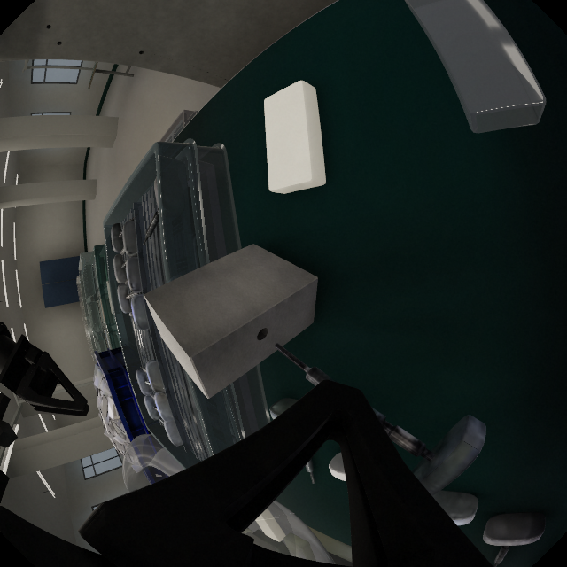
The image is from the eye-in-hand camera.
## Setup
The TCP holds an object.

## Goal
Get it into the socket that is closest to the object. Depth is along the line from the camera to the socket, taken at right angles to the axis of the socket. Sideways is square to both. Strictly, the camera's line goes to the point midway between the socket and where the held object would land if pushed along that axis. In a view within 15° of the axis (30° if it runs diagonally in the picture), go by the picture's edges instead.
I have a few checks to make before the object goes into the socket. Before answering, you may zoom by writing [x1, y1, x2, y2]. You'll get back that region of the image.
[220, 310, 330, 420]
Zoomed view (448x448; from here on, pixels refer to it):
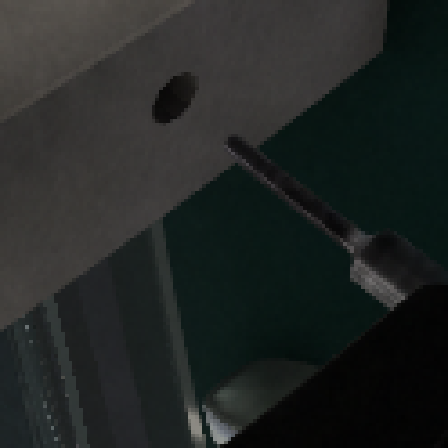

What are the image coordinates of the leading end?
[228, 141]

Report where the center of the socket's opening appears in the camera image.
[175, 98]

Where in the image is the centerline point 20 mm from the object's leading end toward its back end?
[380, 260]

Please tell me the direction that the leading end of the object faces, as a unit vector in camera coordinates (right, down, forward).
[-0.69, -0.43, 0.58]

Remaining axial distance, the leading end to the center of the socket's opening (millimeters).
9 mm

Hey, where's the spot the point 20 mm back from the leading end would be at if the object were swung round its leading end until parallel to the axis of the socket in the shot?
[381, 259]

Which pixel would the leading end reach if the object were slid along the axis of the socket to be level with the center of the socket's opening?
[165, 91]

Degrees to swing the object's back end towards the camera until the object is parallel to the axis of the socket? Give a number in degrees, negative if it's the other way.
0

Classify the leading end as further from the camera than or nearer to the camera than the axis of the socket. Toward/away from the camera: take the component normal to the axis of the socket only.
Nearer

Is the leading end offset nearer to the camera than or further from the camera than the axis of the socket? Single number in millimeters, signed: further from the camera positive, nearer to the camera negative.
-2
